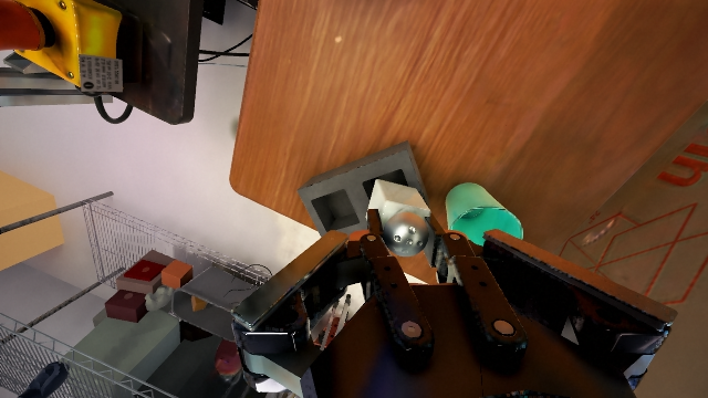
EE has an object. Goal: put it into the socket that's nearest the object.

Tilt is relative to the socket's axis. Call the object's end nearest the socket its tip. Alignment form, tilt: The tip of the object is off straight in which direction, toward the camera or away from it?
The tip is off straight by 11° away from the camera.
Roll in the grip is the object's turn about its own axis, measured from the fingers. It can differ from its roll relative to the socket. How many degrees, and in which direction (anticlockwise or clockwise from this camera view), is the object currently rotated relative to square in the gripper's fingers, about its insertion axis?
15°, clockwise
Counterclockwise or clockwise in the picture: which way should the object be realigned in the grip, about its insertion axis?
counterclockwise
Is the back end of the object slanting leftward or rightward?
It slants rightward.
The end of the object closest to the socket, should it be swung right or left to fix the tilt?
It should be swung right.
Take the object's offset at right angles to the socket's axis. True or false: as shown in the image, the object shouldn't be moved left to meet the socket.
False
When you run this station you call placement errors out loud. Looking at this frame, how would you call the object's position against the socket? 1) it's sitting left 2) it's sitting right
2
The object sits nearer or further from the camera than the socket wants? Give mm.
Further, 5 mm.
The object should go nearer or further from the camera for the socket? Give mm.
Nearer, 5 mm.
